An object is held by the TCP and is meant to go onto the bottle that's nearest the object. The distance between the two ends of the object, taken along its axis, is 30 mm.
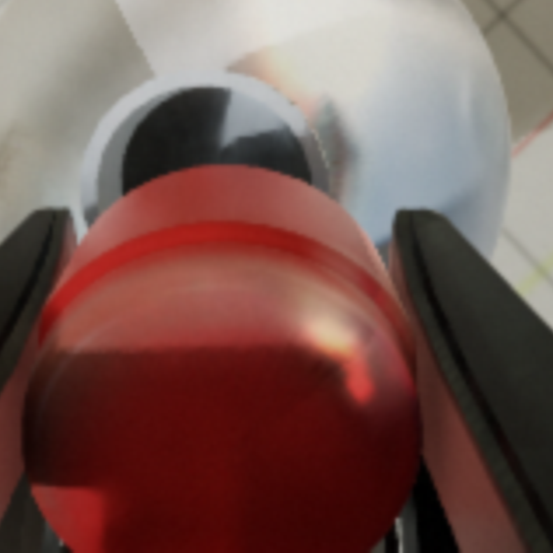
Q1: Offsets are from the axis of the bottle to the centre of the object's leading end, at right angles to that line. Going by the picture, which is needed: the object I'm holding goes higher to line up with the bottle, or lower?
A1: higher

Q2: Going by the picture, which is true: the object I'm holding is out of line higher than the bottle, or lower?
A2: lower

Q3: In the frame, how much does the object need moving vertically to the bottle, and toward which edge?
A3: 10.9 mm, toward the top edge

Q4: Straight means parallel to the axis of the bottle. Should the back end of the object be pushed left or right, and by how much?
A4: Left, 3°

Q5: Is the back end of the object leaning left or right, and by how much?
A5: Right, 3°

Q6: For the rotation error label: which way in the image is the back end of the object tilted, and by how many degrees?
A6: Right, 3°

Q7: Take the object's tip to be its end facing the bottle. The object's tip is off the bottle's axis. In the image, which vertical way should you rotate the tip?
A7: Down

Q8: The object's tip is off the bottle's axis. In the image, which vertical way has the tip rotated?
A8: Up

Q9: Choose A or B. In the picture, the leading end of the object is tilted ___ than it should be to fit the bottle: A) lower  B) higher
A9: B

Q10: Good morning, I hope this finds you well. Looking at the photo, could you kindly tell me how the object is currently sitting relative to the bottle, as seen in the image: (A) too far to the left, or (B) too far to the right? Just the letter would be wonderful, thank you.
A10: B

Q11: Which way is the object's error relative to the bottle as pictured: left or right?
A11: Right
